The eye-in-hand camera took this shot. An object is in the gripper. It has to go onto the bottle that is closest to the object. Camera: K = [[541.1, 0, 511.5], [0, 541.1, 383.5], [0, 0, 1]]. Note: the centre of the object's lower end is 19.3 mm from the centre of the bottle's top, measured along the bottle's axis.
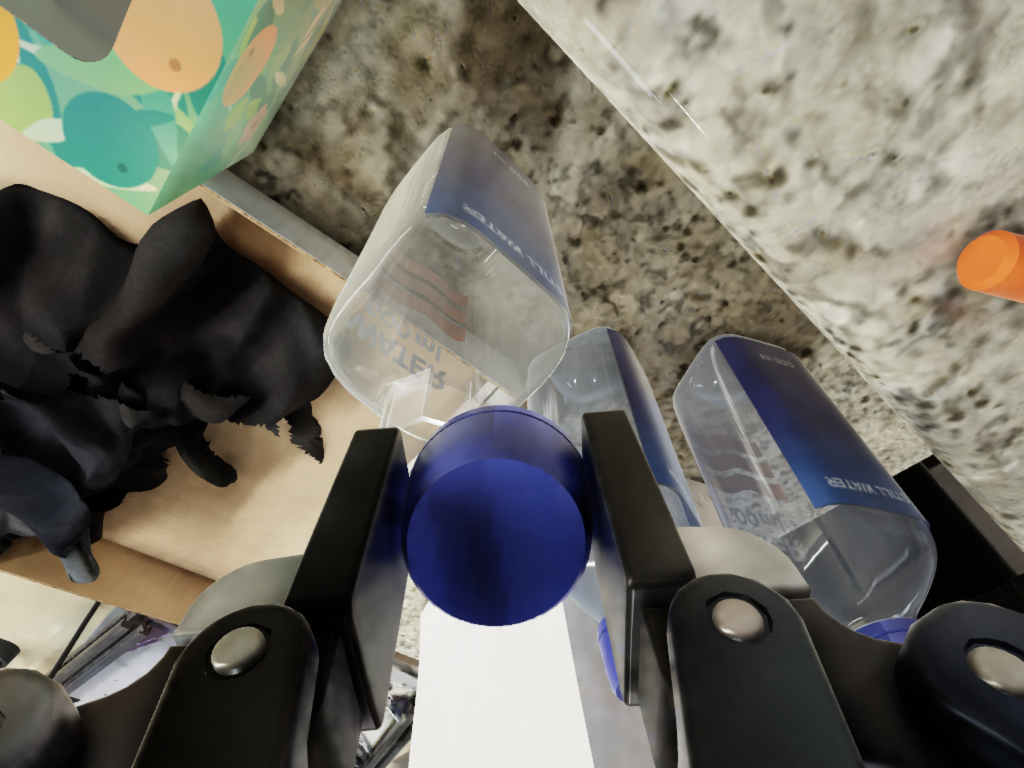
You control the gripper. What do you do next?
Tilt the object's back end 4 degrees right and 27 degrees farther from the camera, pivoting on its leading end. Shift the object 14.1 mm left and 13.5 mm farther from the camera. Then push it straight on.

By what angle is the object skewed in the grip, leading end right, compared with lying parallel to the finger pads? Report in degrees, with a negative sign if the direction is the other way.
1
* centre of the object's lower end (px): (499, 490)
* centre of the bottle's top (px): (429, 461)
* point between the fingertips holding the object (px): (495, 465)
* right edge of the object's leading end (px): (587, 497)
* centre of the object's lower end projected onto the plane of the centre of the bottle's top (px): (499, 419)
